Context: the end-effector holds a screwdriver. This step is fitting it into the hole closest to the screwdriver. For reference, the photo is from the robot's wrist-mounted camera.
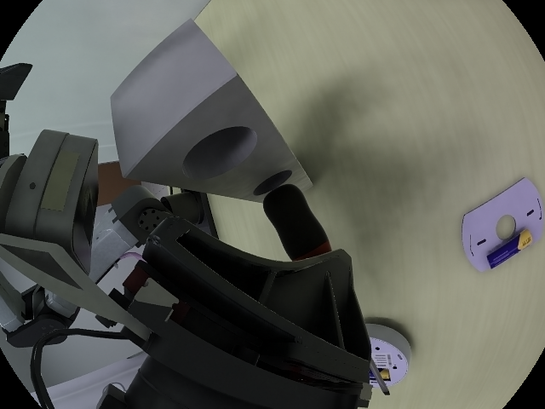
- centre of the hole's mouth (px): [272, 183]
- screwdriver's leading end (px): [276, 189]
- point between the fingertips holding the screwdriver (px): [321, 255]
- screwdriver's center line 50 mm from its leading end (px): [311, 252]
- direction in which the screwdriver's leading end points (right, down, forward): [-0.48, -0.86, 0.19]
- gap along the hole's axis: 3.1 mm
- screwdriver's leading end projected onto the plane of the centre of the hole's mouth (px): [274, 186]
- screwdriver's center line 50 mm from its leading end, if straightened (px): [313, 251]
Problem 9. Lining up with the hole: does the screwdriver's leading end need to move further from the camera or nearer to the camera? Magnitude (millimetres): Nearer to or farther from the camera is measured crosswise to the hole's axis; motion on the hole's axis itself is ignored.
Hard to tell from this view: probably between 13.0 mm nearer and 2.0 mm nearer. A closer look or another angle would help.
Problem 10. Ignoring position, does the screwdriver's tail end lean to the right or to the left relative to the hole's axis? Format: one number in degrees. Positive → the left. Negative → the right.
1.4
